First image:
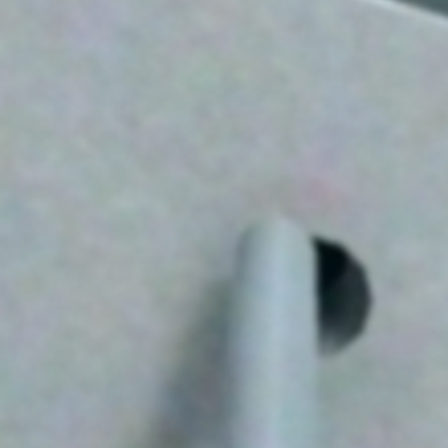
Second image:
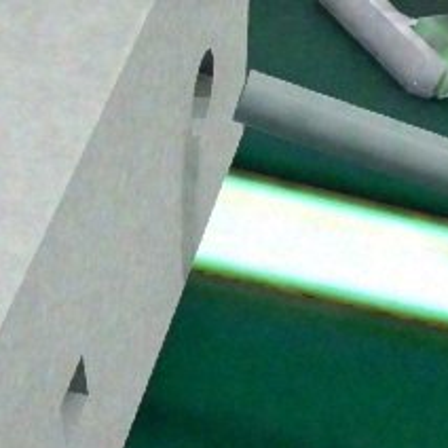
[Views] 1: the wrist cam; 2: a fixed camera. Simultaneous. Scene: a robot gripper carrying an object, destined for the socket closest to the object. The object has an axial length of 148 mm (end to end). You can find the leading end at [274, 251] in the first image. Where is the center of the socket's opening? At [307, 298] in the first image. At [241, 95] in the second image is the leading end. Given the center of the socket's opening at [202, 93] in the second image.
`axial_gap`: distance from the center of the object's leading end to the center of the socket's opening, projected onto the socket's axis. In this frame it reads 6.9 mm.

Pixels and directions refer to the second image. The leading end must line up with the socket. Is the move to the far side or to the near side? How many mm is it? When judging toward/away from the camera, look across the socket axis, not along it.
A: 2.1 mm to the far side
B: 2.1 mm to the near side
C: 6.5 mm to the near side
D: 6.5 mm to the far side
D
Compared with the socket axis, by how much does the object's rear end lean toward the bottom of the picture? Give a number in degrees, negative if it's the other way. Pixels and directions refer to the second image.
10.6
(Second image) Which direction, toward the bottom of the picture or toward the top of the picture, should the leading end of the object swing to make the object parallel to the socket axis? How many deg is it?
Down, 10.6 deg
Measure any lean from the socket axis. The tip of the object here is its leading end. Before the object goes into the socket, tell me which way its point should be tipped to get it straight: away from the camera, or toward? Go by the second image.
Away
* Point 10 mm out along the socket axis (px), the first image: [311, 321]
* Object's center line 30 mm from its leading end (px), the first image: [269, 439]
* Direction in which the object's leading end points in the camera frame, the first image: [0.06, -0.65, 0.75]
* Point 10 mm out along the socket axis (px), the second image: [270, 102]
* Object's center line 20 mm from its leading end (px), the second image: [377, 142]
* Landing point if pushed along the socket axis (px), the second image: [193, 88]
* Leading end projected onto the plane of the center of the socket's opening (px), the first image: [273, 239]
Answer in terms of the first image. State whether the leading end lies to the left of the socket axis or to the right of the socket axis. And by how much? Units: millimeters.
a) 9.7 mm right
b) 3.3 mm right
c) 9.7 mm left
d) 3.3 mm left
d
